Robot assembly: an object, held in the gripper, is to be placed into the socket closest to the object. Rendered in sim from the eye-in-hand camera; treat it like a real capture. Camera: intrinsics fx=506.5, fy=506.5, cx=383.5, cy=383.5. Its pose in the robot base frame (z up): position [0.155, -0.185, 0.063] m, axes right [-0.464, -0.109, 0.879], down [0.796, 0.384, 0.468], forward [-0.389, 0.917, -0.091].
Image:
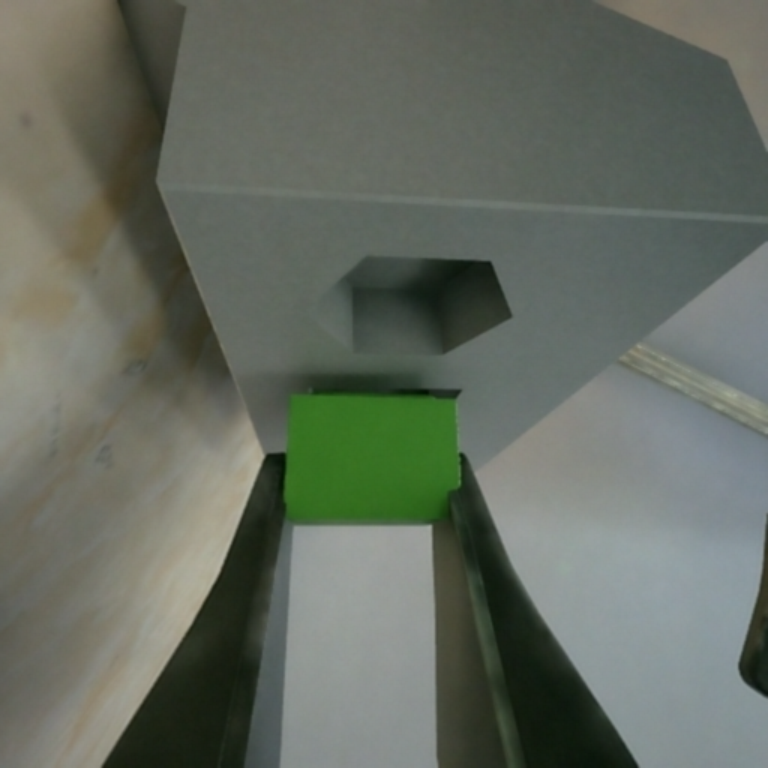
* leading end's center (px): (367, 410)
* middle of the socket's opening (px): (378, 414)
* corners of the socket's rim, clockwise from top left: (308, 387), (463, 389), (431, 434), (310, 434)
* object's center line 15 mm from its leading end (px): (366, 479)
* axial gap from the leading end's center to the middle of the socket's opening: 3.4 mm
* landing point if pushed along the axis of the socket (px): (367, 395)
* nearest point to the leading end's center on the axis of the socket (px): (379, 427)
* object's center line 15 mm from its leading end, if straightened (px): (369, 478)
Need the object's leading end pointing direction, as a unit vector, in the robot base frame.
[-0.87, -0.09, -0.48]
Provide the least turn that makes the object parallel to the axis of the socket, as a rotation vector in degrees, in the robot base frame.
[3, -1, -4]
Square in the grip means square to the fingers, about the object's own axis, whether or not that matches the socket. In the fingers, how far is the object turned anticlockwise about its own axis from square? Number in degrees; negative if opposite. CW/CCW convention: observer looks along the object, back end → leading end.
-1
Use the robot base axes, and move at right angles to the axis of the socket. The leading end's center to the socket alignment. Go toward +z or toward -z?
+z
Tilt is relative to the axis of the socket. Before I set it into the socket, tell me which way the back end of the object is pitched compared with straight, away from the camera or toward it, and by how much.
Away from the camera by 5°
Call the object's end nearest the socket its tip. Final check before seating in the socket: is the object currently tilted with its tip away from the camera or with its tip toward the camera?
It is tilted with its tip 5° toward the camera.
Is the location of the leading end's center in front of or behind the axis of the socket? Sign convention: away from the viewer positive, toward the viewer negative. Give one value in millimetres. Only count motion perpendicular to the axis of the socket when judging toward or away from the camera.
-12.9
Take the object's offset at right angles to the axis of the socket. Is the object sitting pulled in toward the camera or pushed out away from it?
Pulled in toward the camera, 12.9 mm.
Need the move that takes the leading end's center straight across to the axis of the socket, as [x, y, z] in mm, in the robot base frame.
[-1.9, 12.6, 3.4]
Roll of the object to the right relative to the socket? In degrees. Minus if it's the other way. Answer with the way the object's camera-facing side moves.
0
